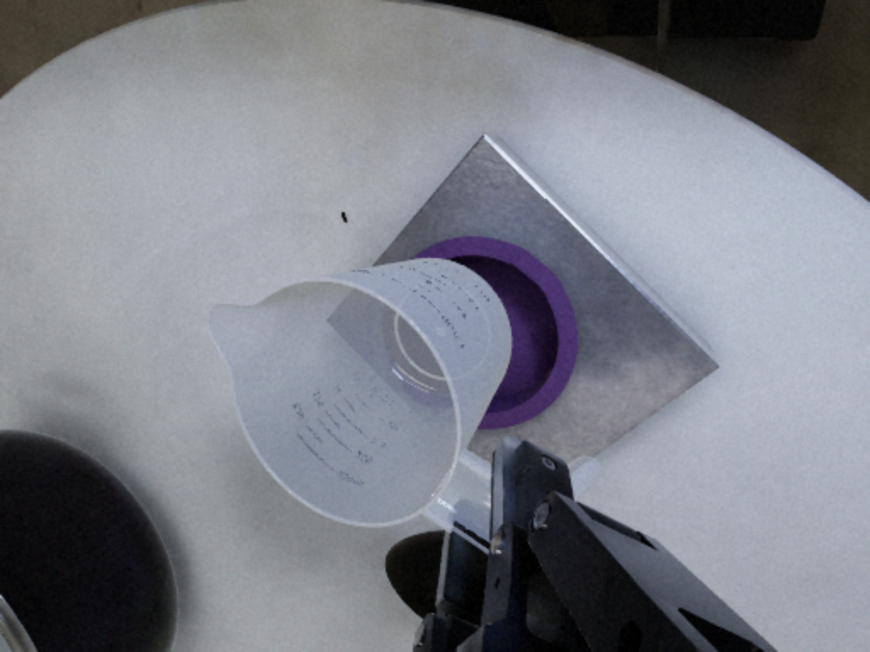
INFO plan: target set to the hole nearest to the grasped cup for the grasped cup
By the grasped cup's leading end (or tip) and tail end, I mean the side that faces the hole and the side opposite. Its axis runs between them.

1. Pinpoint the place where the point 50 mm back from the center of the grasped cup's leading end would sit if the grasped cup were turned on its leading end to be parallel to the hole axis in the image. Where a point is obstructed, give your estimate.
(397, 369)
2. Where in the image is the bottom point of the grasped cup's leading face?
(441, 395)
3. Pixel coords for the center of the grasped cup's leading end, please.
(441, 331)
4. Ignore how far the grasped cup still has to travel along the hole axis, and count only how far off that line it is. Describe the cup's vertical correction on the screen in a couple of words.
Move it down
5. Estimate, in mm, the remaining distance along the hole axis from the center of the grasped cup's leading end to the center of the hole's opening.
5.7 mm
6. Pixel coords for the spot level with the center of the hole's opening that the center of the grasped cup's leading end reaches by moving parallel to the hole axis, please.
(445, 327)
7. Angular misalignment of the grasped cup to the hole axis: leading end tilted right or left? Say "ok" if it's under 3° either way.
Right
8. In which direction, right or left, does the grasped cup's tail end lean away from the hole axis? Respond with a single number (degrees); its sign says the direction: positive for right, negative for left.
-4
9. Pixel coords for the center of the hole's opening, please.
(474, 337)
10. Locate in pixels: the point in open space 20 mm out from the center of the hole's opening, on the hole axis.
(462, 351)
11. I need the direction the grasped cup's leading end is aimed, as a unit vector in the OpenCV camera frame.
[0.39, -0.27, 0.88]
